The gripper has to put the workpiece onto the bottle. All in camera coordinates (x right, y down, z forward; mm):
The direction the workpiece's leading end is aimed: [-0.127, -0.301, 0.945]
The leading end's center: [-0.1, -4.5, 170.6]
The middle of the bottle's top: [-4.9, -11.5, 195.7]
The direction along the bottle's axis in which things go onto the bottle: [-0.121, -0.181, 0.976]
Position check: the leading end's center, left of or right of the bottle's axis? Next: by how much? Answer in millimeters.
right, 1.7 mm
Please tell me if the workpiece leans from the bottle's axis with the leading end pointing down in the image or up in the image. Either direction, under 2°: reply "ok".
up
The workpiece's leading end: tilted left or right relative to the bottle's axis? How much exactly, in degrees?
0°
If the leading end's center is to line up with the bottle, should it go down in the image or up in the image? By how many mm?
up, 2.3 mm
